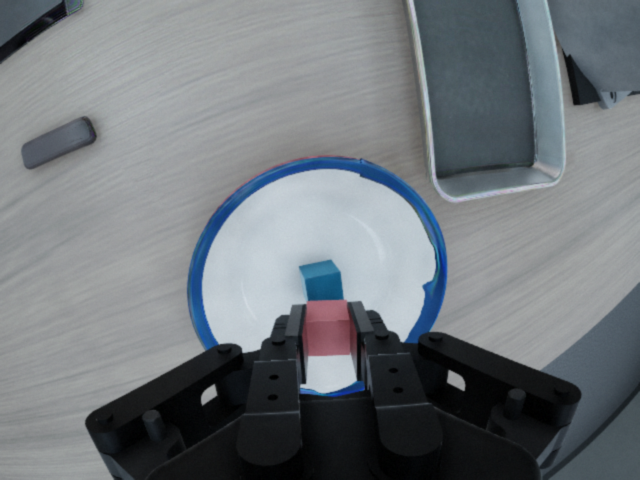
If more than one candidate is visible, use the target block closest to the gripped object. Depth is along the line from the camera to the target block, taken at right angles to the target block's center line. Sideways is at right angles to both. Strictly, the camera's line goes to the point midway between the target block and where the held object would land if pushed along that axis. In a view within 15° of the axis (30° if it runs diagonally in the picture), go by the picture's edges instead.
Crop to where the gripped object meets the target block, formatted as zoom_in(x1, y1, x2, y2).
zoom_in(270, 230, 400, 360)
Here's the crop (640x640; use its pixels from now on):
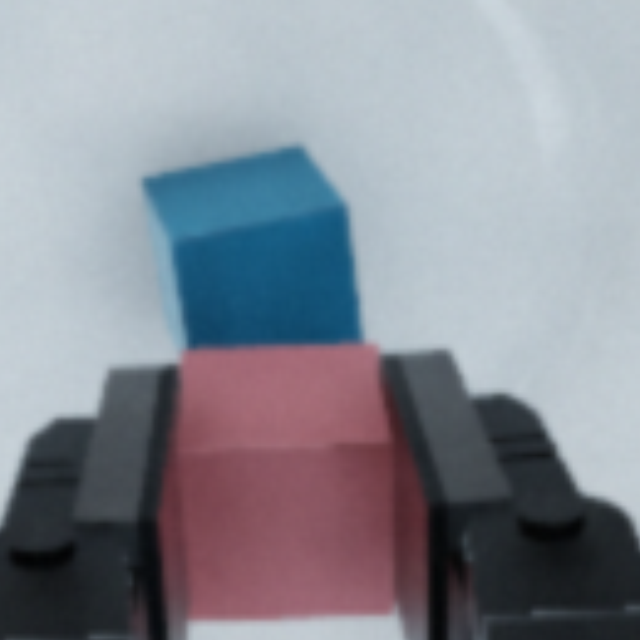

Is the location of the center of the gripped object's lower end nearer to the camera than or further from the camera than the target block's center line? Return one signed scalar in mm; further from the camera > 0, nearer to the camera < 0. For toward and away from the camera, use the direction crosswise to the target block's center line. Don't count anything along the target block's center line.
5.5

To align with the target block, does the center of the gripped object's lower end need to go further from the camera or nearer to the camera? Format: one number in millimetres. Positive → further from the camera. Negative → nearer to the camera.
-5.5

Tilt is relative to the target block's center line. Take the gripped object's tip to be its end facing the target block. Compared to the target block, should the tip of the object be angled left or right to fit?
Left.

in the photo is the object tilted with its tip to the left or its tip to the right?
right

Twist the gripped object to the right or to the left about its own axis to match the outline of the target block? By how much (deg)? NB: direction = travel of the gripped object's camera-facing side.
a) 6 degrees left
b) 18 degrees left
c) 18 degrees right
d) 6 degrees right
a

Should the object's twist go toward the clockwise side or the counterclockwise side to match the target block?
counterclockwise
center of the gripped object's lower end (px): (282,428)
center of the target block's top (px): (271,304)
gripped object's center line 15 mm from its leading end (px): (286,506)
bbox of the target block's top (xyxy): [168, 201, 368, 403]
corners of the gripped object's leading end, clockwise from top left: (179,347), (379,340), (379,503), (189,510)
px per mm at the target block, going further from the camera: 7.9
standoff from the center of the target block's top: 15.2 mm
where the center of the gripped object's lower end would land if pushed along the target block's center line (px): (250,363)
